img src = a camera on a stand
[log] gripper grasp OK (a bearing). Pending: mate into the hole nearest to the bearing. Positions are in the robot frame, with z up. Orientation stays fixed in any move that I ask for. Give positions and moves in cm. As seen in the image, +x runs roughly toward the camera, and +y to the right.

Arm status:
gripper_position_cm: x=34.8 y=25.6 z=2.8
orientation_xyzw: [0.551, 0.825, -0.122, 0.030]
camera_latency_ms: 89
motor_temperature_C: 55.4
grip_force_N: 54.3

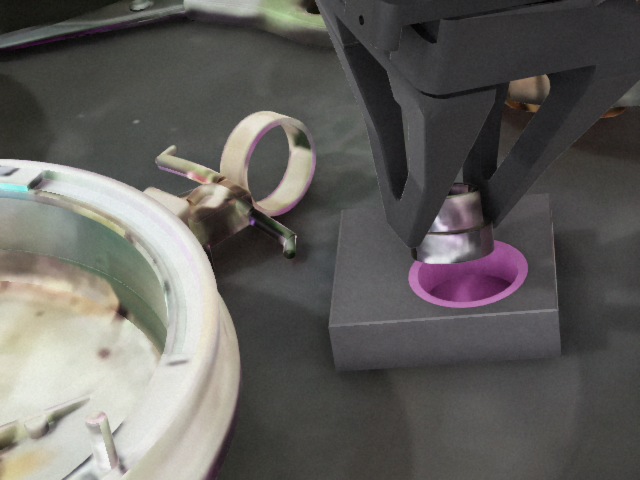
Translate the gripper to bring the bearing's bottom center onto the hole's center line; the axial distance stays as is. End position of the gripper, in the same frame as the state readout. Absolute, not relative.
x=35.0 y=26.0 z=2.8
